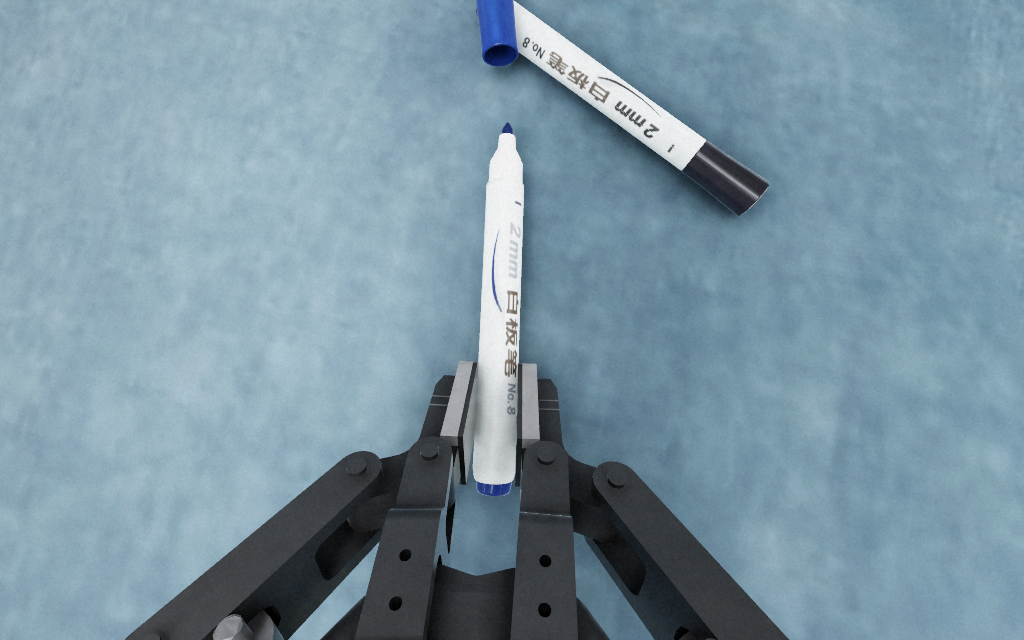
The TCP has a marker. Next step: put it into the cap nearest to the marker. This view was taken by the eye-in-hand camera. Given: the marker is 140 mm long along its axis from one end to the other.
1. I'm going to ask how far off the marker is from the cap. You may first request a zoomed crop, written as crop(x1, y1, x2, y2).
crop(390, 0, 610, 220)
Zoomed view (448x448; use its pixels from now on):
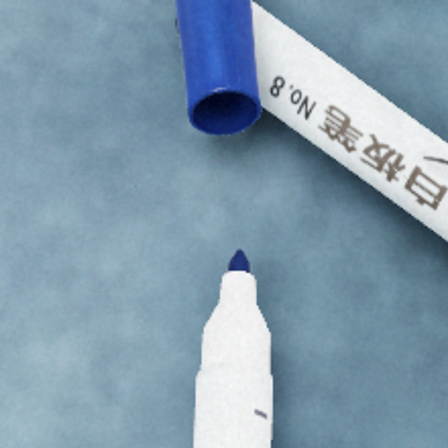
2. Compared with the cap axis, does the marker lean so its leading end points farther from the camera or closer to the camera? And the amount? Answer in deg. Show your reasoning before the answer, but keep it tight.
If it were straight, the marker would be seen about 65° from end-on
It's seen about 58° from end-on
Its tail end leans 65 - 58 = 7° closer to the camera, so its leading end points farther from the camera
Answer: 7° farther
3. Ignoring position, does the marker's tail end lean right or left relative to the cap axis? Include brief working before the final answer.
Leading end at (239, 251)
30 mm back along its center line: (234, 398)
If it were straight, that would be at (255, 404)
The difference has a component of 20.6 px left
At about 5.2 px/mm, that's 20.6 / 5.2 = 4.0 mm
Its tail end leans asin(4.0 / 30) = 8° that way, so its leading end points right
Answer: Left
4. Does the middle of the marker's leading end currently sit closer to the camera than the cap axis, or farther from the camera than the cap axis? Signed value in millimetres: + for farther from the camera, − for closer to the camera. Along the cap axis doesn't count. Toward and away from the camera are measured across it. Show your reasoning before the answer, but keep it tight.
Leading end at (239, 251), cap at (224, 113)
Gap along the axis ≈ 29.0 mm
Pushed straight in, it lands at (224, 103)
Its miss has a component of 10.1 px closer to the camera
Scale that way ≈ 3.22 px/mm
Offset = 10.1 / 3.22 = 3.1 mm
Answer: -3.1
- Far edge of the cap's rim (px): (227, 133)
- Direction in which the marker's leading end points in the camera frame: [0.03, -0.99, 0.13]
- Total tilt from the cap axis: 11°
